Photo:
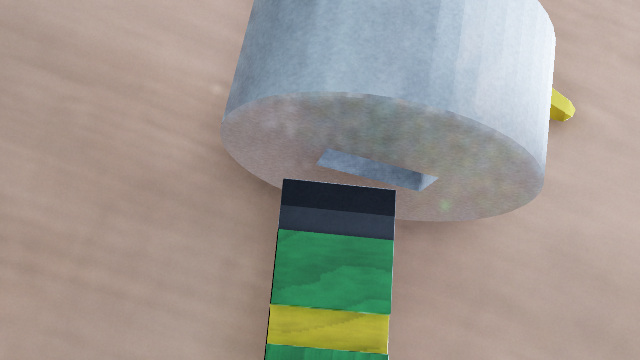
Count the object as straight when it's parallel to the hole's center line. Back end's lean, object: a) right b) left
a
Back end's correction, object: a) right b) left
b
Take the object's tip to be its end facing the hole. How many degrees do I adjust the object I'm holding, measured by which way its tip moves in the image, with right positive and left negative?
6°
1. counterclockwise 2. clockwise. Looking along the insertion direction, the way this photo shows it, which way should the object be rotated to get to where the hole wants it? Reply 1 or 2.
2
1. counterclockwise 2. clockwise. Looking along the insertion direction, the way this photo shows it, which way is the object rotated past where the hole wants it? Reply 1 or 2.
1
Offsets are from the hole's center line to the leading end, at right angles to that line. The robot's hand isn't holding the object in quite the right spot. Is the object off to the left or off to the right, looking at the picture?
It's off to the left.
